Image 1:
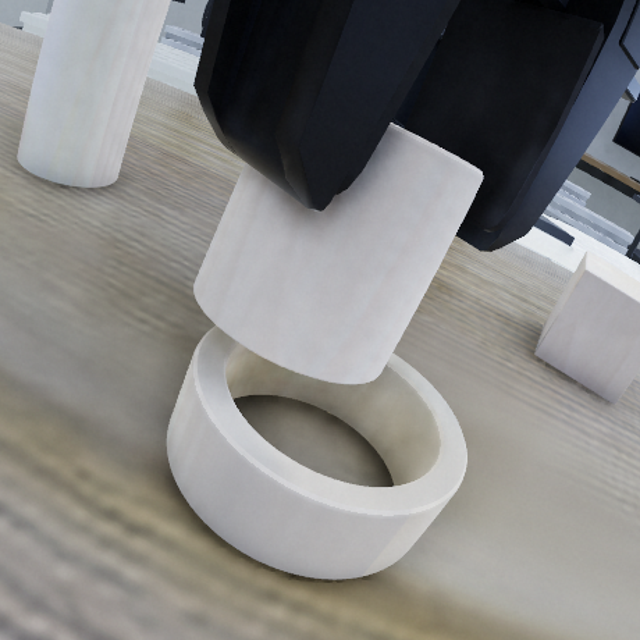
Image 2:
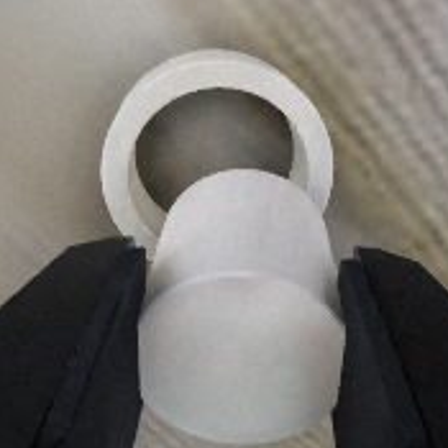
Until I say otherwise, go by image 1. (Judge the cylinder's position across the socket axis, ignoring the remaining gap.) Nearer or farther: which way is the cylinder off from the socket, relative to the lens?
Farther

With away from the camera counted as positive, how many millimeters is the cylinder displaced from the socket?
4 mm

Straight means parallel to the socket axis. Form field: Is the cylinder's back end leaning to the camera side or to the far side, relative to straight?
The back end leans 8° to the far side.

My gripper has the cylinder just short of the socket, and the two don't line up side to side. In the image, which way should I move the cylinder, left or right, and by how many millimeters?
Right, 11 mm

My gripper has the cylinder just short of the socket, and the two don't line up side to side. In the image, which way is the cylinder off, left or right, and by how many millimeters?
Left, 11 mm
